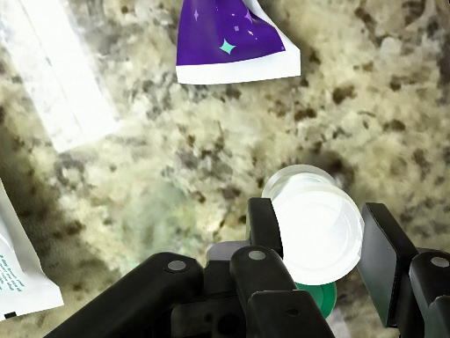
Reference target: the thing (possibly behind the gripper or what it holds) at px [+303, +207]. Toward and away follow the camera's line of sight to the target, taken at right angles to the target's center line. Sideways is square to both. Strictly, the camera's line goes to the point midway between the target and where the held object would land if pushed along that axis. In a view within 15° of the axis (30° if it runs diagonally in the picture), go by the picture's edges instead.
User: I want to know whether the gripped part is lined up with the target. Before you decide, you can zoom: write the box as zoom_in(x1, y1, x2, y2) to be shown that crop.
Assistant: zoom_in(170, 108, 400, 338)
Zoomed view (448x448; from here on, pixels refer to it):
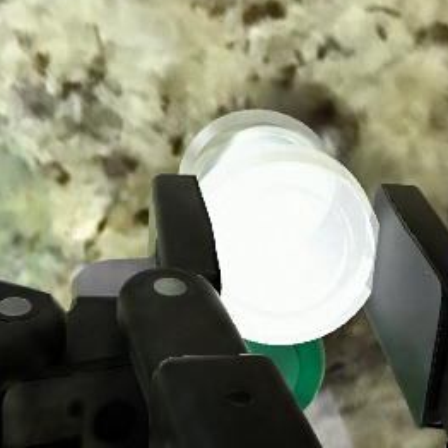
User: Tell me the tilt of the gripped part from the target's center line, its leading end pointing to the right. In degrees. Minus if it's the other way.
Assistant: 0
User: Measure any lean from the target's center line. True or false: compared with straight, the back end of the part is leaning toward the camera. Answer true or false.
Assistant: false
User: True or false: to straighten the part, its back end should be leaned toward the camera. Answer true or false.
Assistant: true
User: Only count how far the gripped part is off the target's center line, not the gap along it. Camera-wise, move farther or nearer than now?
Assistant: Farther
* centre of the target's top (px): (260,194)
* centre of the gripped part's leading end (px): (276,237)
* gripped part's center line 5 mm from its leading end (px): (281,249)
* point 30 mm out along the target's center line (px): (278,244)
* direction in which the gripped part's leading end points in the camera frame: [0.01, -0.28, 0.96]
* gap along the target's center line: 38 mm
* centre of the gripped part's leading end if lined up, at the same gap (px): (285,260)
